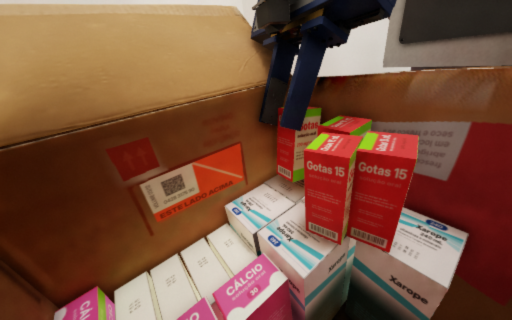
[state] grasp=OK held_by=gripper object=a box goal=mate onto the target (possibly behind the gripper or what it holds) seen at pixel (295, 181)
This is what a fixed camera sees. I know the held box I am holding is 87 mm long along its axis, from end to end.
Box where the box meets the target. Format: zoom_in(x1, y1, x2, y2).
zoom_in(230, 110, 370, 250)
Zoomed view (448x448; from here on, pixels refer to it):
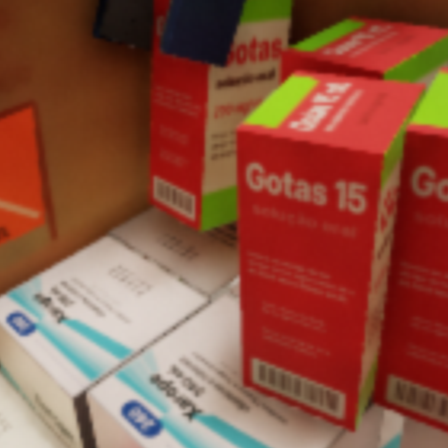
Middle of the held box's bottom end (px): (208, 206)
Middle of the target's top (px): (208, 227)
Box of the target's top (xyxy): [106, 174, 316, 297]
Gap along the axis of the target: 12 mm
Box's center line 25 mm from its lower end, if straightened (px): (206, 154)
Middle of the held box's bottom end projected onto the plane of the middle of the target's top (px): (210, 229)

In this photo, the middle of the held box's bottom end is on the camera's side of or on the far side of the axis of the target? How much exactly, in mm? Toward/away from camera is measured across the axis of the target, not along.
Can't tell exactly from this view: probably between 5 mm to the camera's side and 5 mm to the far side. A closer look or another angle would help.

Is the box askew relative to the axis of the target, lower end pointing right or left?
Left

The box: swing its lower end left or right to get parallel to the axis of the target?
Right

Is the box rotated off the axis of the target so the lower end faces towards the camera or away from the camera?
Towards

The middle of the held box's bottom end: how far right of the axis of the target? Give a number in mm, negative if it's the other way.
1

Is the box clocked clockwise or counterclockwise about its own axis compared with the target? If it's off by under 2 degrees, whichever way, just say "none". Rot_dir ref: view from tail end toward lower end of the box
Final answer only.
Clockwise

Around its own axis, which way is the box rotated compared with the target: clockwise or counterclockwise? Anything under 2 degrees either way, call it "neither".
Clockwise
